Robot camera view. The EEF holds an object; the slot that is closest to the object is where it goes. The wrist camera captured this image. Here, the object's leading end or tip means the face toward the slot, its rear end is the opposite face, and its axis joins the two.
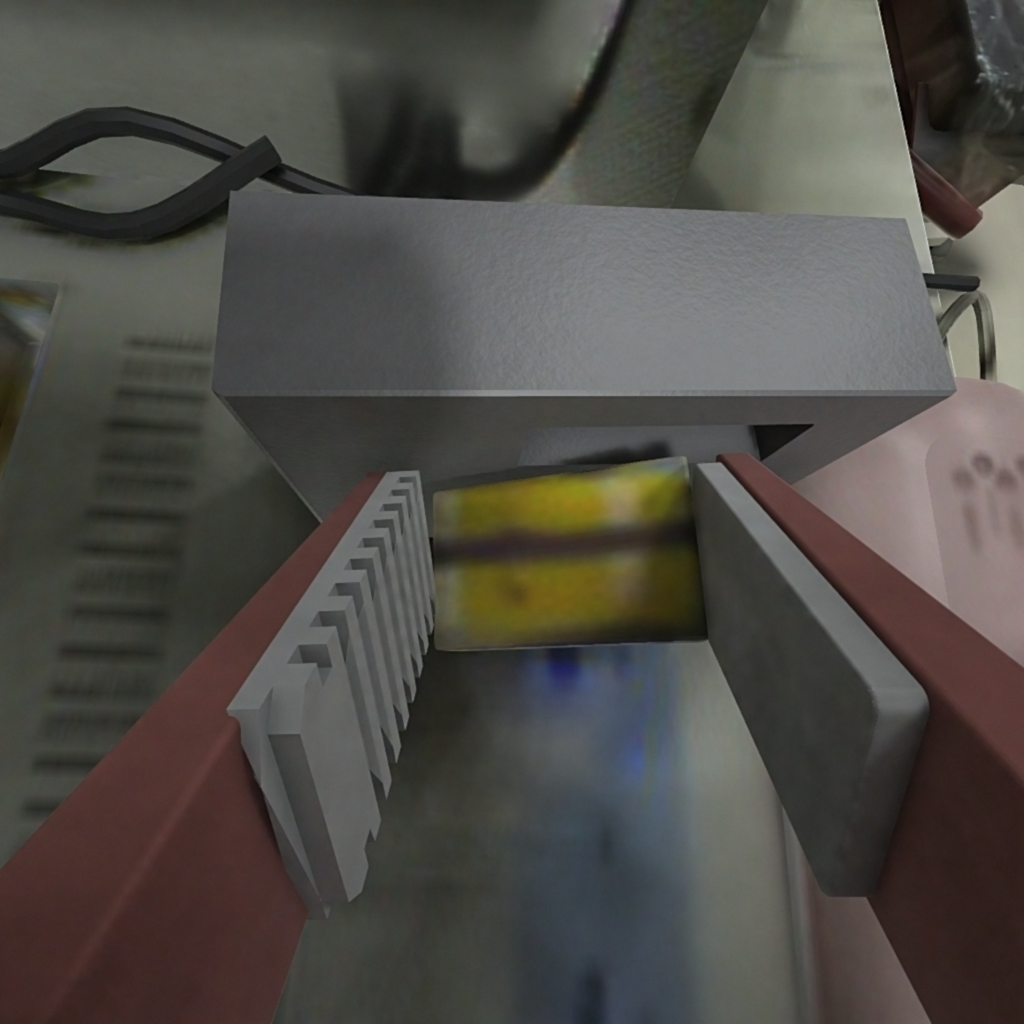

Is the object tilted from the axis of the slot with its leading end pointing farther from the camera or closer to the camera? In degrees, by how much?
0.5° closer

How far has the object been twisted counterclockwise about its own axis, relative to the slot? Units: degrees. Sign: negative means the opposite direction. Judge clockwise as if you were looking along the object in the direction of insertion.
+22.0

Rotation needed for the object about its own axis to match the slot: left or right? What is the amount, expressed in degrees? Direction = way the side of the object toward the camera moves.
22.0° right

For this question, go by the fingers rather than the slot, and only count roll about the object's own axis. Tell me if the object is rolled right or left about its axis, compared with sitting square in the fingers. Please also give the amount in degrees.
11.8° left
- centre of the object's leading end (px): (558, 484)
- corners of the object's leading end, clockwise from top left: (429, 490), (686, 453), (685, 478), (456, 508)
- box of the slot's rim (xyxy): [517, 423, 816, 465]
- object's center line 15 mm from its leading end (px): (567, 590)
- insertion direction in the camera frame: [-0.06, -0.96, 0.27]
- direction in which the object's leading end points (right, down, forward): [-0.06, -0.96, 0.26]
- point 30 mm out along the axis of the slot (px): (688, 666)
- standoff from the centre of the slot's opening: 4.3 mm
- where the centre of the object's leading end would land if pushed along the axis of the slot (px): (556, 455)
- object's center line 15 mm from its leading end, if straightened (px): (567, 590)
